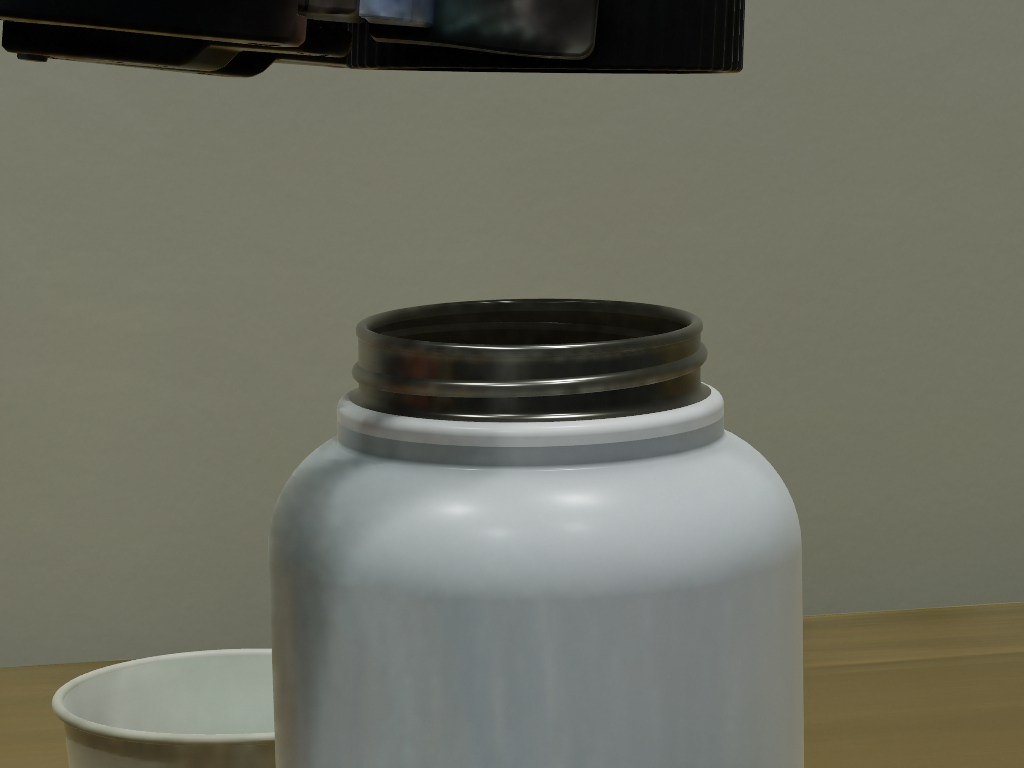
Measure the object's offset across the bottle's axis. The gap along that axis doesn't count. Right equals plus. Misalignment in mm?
3 mm
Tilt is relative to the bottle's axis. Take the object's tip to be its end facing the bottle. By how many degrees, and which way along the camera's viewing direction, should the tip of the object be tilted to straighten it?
5° away from the camera
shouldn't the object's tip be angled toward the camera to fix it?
no
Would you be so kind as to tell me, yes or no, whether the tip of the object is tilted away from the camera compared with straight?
No
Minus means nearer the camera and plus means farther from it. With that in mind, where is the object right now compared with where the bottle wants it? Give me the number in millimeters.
+12 mm
